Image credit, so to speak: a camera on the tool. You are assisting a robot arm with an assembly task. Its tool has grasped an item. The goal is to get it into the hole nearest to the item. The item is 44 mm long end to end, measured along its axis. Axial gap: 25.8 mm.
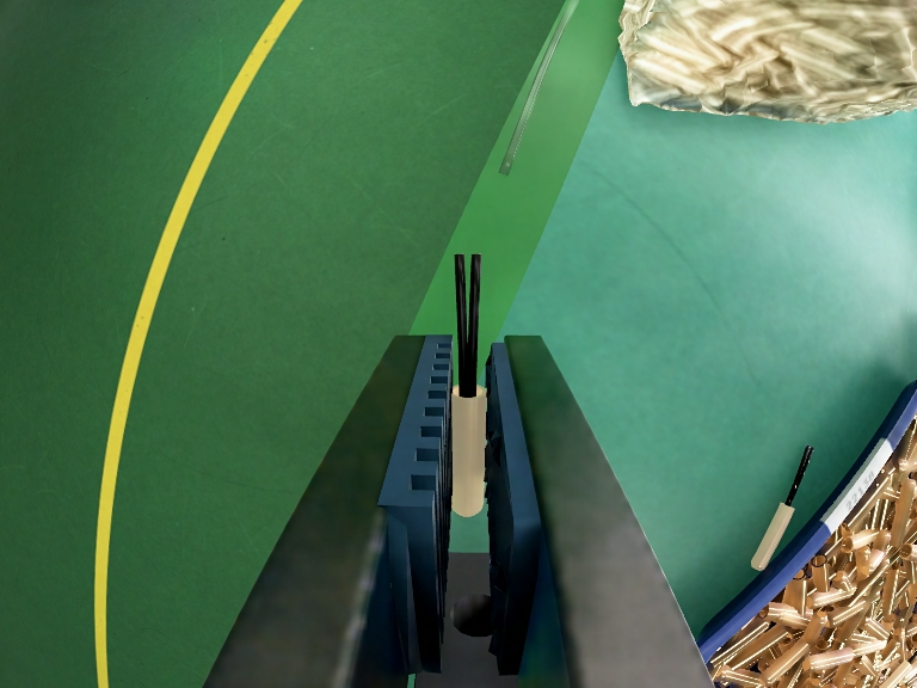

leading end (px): [467, 510]
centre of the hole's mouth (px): [478, 614]
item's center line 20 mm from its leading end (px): [467, 408]
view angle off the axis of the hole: 38°
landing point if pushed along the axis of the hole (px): [465, 603]
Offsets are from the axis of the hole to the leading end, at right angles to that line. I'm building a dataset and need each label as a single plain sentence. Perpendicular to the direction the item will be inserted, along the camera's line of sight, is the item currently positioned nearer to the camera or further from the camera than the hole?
It is positioned further from the camera.
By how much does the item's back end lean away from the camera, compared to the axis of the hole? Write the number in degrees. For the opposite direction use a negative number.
0
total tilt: 1°
